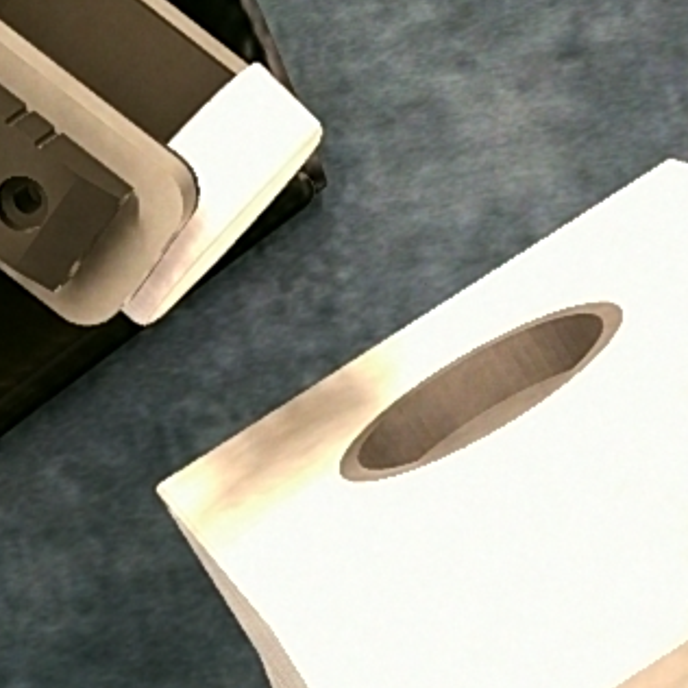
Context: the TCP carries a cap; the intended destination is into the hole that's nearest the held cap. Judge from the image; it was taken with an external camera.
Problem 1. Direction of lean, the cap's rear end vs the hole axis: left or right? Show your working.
Leading end at [235, 230]
10 mm back along its center line: [173, 173]
If it were straight, that would be at [192, 159]
The difference has a component of 23.7 px left
At about 8.51 px/mm, that's 23.7 / 8.51 = 2.8 mm
Its rear end leans asin(2.8 / 10) = 16° that way, so its leading end points right
So: left
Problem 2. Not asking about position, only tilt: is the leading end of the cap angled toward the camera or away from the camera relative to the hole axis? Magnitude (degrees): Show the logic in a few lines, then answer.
If it were straight, the cap would be seen about 79° from end-on
It's seen about 93° from end-on
Its rear end leans 93 - 79 = 14° away from the camera, so its leading end points toward the camera
So: 14° toward
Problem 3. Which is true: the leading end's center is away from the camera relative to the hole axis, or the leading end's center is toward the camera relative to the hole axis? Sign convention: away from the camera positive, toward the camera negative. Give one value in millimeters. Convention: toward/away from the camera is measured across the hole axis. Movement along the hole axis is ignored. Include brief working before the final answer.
Leading end at [235, 230], hole at [479, 390]
Gap along the axis ≈ 30.2 mm
Pushed straight in, it lands at [365, 442]
Its miss has a component of 14.6 px away from the camera
Scale that way ≈ 2.13 px/mm
Offset = 14.6 / 2.13 = 6.9 mm
So: +6.9
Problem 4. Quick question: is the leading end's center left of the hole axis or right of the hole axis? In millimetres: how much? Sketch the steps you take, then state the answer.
Leading end at [235, 230], hole at [479, 390]
Gap along the axis ≈ 30.2 mm
Pushed straight in, it lands at [365, 442]
Its miss has a component of 124.0 px left
Scale that way ≈ 8.48 px/mm
Offset = 124.0 / 8.48 = 14.6 mm
So: 14.6 mm left
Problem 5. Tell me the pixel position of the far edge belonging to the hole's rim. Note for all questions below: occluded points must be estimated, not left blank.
[459, 362]
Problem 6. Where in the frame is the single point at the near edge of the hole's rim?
[500, 421]
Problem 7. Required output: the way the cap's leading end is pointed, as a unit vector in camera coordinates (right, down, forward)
[0.73, 0.68, -0.06]
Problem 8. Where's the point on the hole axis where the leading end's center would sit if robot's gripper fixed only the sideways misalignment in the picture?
[348, 174]
